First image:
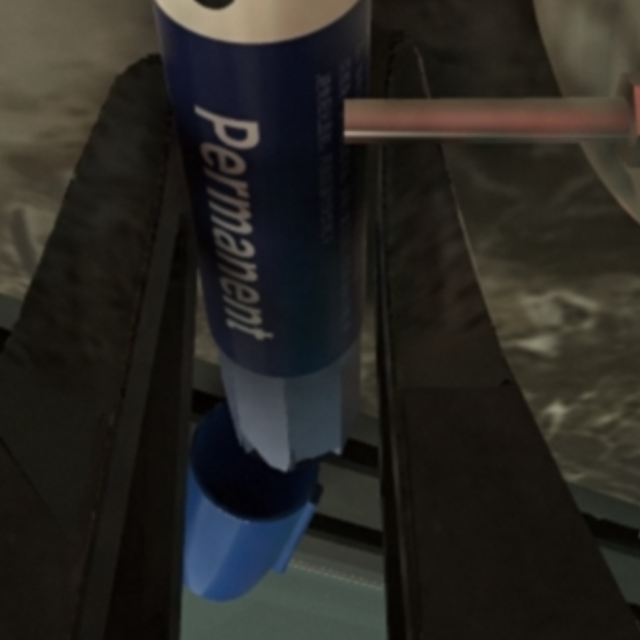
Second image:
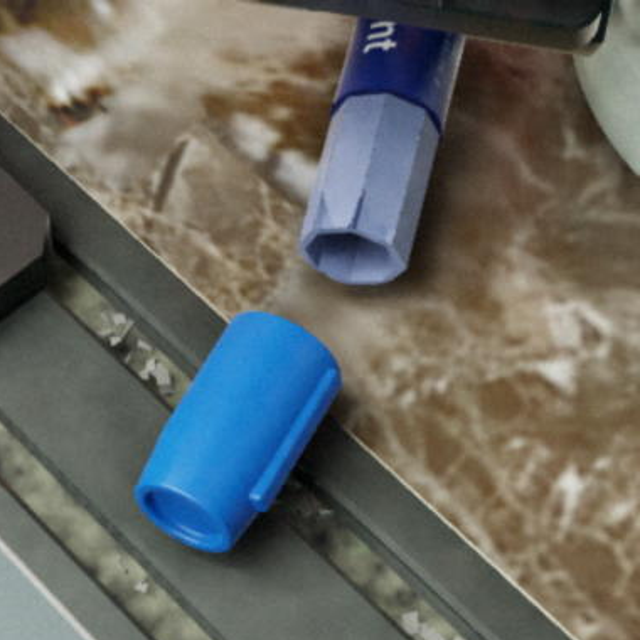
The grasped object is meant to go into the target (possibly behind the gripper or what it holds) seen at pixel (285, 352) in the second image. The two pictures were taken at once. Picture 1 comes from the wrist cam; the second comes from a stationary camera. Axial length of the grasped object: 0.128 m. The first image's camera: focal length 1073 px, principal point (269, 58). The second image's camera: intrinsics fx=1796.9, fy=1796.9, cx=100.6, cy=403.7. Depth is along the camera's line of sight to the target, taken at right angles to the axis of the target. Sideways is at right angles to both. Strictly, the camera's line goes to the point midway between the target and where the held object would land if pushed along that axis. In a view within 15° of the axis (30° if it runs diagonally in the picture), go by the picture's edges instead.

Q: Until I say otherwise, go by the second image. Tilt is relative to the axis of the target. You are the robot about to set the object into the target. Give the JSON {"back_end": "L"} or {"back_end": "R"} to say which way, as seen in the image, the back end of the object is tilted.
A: {"back_end": "L"}

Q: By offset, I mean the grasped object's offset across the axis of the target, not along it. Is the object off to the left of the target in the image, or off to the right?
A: It's off to the right.

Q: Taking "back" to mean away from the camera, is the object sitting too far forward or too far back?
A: too far forward
